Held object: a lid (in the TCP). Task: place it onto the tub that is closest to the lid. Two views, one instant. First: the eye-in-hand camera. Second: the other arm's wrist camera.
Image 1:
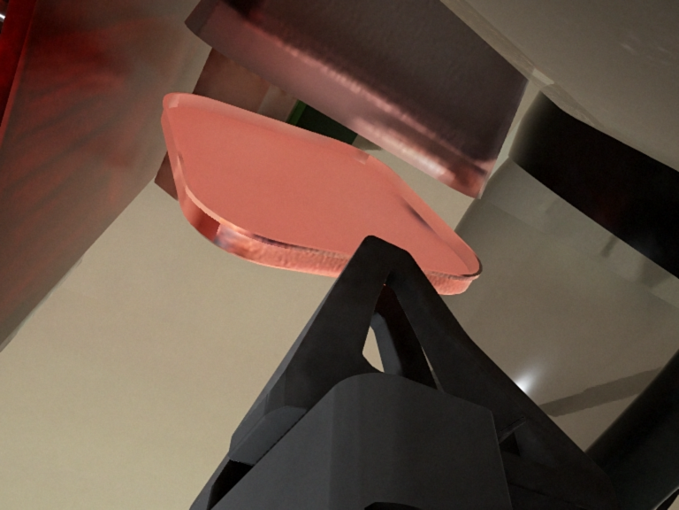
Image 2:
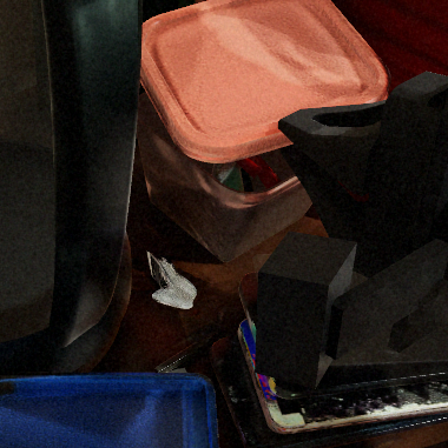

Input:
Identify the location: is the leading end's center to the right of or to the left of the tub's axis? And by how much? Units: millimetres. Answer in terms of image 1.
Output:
7.8 mm right
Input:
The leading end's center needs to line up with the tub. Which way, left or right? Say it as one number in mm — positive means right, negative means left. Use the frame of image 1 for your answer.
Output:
-7.8
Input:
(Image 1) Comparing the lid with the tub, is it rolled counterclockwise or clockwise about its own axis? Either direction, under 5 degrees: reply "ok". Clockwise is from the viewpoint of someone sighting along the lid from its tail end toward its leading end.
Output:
clockwise
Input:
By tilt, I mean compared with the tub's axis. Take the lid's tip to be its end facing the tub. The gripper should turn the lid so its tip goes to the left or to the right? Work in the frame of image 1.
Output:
So the tip goes to the right.
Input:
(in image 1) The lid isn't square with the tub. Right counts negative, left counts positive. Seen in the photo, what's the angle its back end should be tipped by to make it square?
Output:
5.9°
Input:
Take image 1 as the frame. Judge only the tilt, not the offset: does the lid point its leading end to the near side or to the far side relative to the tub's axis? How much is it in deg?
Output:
2.1 degrees to the near side
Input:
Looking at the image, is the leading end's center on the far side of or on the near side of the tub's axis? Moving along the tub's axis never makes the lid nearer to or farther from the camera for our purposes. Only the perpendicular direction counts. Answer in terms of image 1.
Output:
near side
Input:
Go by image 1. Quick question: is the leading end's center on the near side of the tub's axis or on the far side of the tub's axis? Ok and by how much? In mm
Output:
2.8 mm to the near side
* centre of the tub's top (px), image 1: x=340, y=95
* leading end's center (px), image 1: x=319, y=175
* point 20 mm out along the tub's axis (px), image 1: x=312, y=145
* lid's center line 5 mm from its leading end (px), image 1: x=314, y=187
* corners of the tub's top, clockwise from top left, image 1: x=164, y=21, x=231, y=13, x=427, y=131, x=499, y=216
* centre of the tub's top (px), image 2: x=246, y=116
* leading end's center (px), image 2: x=252, y=73
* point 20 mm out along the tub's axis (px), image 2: x=254, y=79
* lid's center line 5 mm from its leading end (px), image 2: x=253, y=63
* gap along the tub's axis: 27.4 mm
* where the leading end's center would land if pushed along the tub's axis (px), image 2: x=241, y=125
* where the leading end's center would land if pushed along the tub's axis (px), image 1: x=359, y=108
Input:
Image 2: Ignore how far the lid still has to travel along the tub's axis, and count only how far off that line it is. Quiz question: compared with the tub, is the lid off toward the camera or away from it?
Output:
Toward it
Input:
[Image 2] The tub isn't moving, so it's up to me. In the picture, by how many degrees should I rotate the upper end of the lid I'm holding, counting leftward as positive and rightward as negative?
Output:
-4.8°
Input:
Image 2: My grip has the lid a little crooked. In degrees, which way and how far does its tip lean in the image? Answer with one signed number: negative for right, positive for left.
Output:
-4.8°
